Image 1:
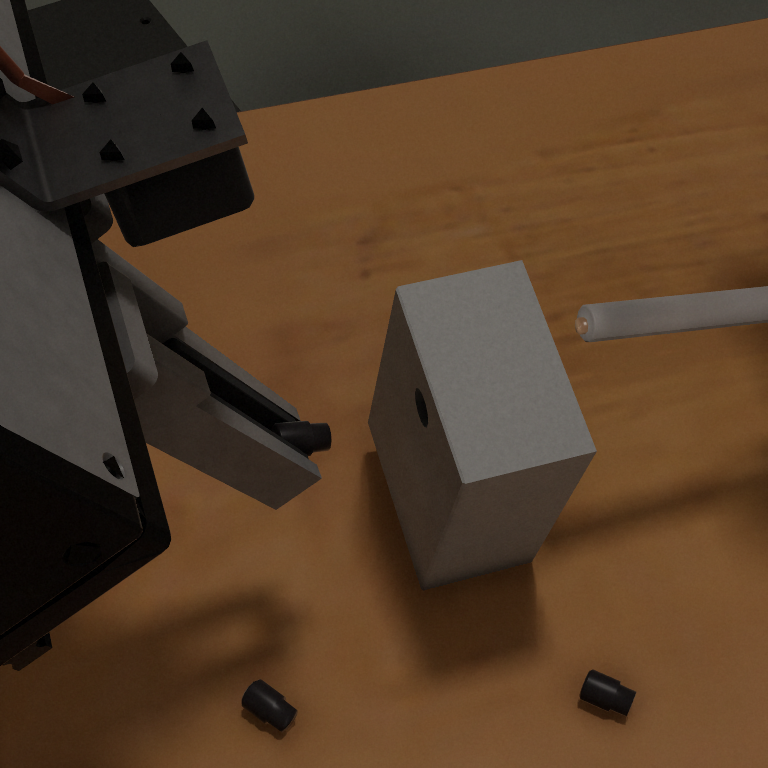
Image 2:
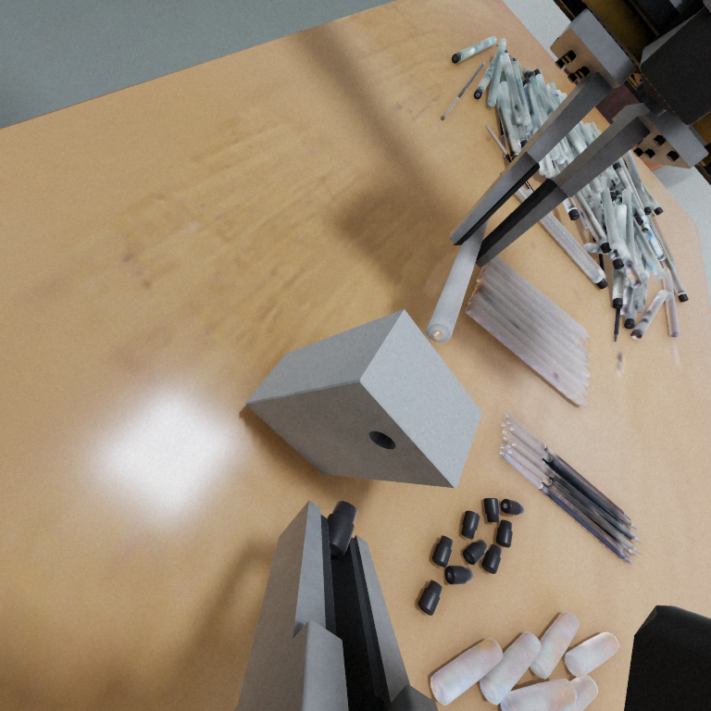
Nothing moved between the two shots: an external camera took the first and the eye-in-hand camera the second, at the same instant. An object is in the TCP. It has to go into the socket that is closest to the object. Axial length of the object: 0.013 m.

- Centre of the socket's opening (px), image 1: [421, 407]
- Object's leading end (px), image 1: [326, 436]
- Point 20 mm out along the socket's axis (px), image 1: [338, 427]
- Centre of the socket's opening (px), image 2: [382, 440]
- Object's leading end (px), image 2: [347, 507]
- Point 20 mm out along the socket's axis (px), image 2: [353, 496]
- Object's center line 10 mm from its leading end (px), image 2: [333, 541]
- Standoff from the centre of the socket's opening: 23.0 mm
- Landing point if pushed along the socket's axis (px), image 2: [380, 442]
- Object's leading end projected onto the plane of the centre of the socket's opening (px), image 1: [422, 414]

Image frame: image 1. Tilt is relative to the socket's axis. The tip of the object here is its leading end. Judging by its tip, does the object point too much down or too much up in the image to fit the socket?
down

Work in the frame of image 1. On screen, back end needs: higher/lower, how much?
Lower, 7.7°

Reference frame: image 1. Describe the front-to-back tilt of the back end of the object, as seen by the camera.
Leaning toward the camera

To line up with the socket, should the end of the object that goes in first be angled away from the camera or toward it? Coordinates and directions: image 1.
toward

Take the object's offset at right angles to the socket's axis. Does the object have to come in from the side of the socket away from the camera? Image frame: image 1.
Yes

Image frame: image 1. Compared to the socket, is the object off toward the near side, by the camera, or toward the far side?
Toward the far side, 0.9 mm.

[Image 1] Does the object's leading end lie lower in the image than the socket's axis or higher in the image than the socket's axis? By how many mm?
1.5 mm lower

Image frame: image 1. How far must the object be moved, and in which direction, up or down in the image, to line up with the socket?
1.5 mm up

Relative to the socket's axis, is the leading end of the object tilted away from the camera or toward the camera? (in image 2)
Away
